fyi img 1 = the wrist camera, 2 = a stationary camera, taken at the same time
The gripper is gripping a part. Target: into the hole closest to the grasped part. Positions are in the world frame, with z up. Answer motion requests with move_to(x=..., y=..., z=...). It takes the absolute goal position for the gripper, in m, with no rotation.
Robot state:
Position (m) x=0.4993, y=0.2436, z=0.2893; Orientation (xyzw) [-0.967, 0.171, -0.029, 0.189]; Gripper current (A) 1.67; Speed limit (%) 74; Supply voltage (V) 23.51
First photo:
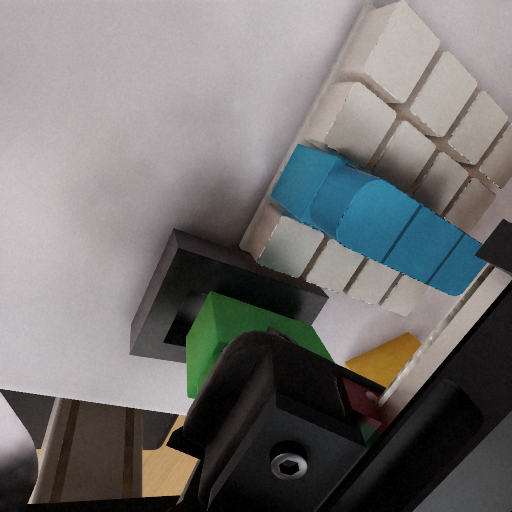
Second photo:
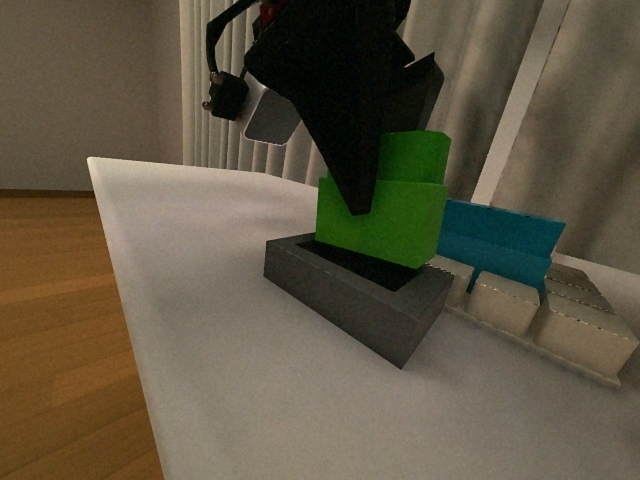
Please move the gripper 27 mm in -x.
move_to(x=0.4723, y=0.2436, z=0.2893)

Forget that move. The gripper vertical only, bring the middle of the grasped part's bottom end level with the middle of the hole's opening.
move_to(x=0.4993, y=0.2436, z=0.2818)
